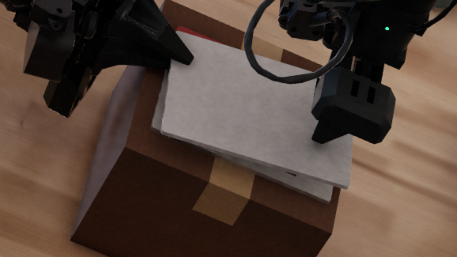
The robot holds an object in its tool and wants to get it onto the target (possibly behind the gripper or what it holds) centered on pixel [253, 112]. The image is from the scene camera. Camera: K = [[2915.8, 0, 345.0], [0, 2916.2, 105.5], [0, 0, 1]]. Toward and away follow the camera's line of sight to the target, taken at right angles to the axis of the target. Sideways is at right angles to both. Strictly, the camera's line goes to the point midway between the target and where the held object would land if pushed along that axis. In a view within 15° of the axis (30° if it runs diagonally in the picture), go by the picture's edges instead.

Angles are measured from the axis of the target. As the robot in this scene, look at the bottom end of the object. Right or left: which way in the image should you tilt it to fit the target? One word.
left
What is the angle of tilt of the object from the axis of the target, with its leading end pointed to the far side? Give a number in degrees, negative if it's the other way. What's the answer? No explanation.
-2.1
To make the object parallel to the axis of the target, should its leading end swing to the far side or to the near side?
far side
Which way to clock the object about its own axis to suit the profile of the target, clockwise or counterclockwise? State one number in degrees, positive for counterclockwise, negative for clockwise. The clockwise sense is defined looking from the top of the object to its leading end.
-4.0
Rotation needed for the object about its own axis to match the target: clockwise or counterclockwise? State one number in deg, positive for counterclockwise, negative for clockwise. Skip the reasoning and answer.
-4.0
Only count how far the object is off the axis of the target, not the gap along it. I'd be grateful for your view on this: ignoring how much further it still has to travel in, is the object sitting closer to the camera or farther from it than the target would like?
closer
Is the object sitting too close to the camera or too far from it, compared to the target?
Too close
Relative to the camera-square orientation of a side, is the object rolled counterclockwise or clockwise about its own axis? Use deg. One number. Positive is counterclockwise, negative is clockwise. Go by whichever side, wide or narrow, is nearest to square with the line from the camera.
12.6
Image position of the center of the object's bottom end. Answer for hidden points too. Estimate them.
[260, 110]
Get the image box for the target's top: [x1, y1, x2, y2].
[150, 24, 351, 202]
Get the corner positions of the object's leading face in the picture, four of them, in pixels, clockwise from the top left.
[174, 33], [354, 88], [348, 190], [160, 134]
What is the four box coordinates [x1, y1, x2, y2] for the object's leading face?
[160, 33, 354, 190]
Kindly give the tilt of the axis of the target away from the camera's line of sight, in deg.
47.6 degrees
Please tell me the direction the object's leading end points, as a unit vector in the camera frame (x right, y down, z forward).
[-0.34, 0.69, 0.63]
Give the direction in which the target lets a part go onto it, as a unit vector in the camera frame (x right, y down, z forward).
[-0.41, 0.63, 0.66]
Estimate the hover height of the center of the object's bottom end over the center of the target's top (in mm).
21 mm
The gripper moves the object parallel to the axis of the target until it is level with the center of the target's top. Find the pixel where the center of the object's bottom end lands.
[250, 126]
